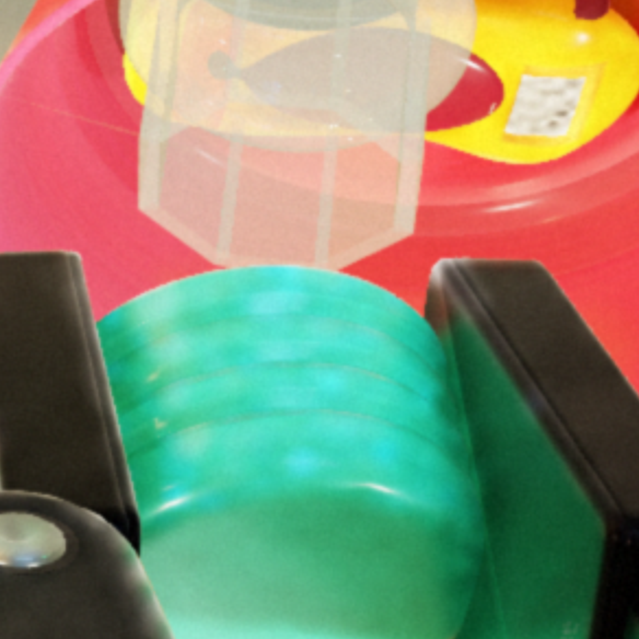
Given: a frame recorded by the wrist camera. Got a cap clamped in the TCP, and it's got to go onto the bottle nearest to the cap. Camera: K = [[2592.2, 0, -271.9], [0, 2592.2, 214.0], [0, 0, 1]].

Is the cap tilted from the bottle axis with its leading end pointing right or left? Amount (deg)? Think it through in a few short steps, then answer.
Leading end at [242, 389]
10 mm back along its center line: [265, 514]
If it were straight, that would be at [228, 518]
The difference has a component of 36.1 px right
At about 16.37 px/mm, that's 36.1 / 16.37 = 2.2 mm
Its back end leans asin(2.2 / 10) = 13° that way, so its leading end points left
Final answer: Left, 13°

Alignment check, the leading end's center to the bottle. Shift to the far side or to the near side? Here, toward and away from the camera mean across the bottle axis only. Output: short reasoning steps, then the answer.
Leading end at [242, 389], bottle at [276, 185]
Gap along the axis ≈ 19.3 mm
Pushed straight on, it lands at [267, 166]
Its miss has a component of 17.5 px to the near side
Scale that way ≈ 9.34 px/mm
Offset = 17.5 / 9.34 = 1.9 mm
Final answer: Far side

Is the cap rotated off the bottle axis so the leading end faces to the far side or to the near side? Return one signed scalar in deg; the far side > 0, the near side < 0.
+4
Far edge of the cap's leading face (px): [232, 509]
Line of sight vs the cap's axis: 52°
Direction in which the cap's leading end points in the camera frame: [0.00, -0.73, 0.68]
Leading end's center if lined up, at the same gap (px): [252, 408]
